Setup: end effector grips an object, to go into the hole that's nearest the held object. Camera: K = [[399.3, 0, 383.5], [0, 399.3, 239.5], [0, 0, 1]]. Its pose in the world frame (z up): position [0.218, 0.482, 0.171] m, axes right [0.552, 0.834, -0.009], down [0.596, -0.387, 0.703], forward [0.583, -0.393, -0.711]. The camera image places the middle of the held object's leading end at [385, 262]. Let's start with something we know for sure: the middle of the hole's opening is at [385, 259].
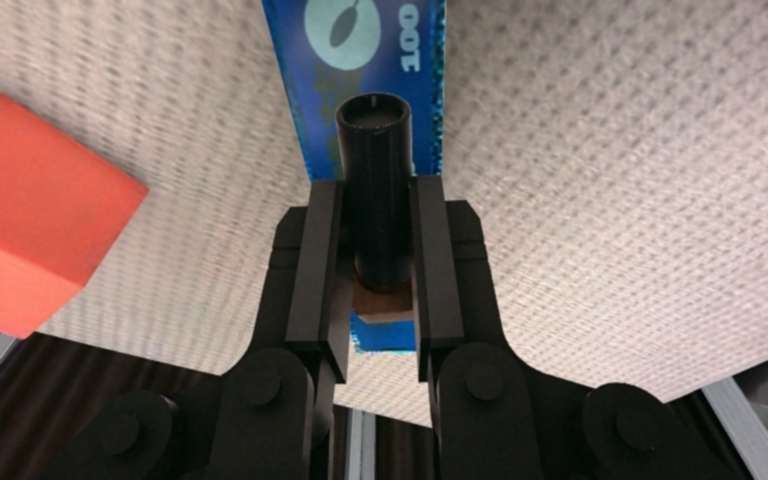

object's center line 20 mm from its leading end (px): [381, 206]
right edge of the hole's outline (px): [421, 259]
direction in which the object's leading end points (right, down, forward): [0.06, 0.67, 0.74]
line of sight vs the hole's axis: 13°
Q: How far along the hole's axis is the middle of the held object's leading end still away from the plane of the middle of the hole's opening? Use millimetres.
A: Can't tell exactly from nearly end-on: about 0 to 7 mm. A look from the side would help.
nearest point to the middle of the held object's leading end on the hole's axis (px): [384, 255]
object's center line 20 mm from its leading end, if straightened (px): [382, 242]
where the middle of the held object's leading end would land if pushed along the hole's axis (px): [386, 266]
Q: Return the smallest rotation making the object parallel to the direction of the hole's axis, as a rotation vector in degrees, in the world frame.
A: [13, 23, -1]
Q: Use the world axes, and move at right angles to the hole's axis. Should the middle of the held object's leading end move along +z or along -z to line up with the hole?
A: -z
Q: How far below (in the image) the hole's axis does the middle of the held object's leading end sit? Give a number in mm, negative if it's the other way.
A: 2.0
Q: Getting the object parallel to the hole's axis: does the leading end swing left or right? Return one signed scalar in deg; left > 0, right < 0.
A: 1
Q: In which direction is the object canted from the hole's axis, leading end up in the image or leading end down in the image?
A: down
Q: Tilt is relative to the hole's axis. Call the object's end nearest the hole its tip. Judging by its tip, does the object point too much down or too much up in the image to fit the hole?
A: down
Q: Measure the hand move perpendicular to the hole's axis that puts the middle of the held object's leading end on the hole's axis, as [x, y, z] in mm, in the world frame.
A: [-1.0, 0.3, -1.8]
